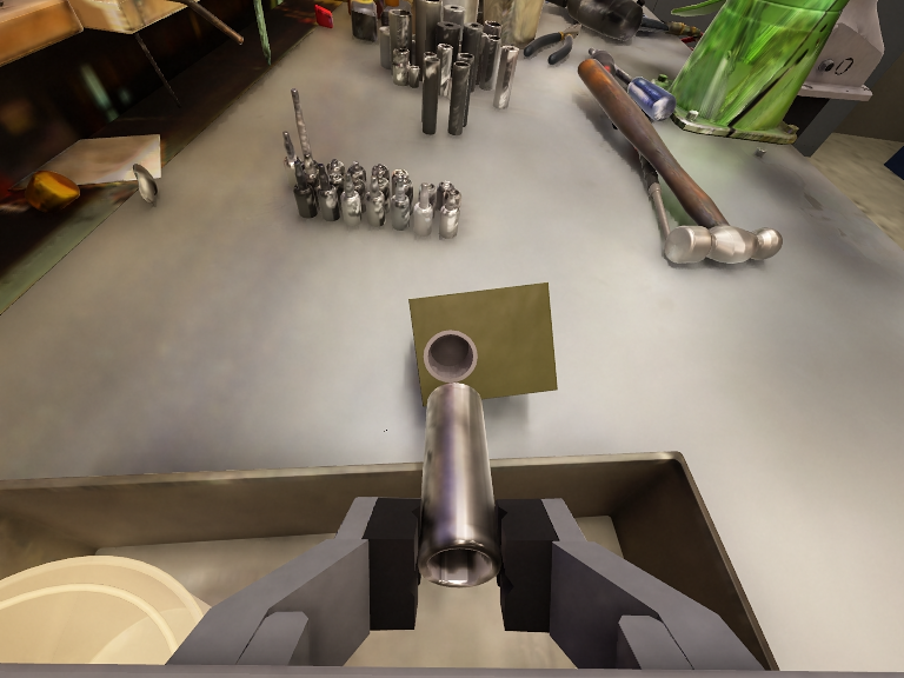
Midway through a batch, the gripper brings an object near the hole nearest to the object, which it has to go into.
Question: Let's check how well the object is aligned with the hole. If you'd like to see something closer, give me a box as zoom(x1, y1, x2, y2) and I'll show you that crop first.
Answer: zoom(280, 220, 640, 580)
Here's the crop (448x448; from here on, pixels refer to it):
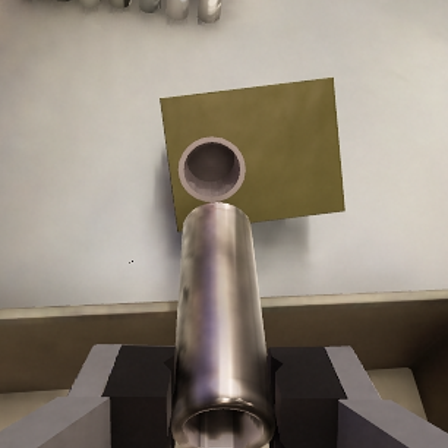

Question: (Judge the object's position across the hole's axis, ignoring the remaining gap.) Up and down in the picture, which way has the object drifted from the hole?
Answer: Down

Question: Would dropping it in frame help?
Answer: No

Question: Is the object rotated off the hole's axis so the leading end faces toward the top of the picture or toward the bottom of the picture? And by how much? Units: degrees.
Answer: 25° up

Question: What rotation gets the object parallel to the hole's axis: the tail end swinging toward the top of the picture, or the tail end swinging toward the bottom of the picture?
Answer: Up
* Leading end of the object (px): [216, 227]
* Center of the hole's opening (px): [211, 169]
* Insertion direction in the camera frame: [-0.03, -0.12, 0.99]
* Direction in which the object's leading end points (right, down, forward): [-0.01, -0.53, 0.85]
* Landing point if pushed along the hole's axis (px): [213, 192]
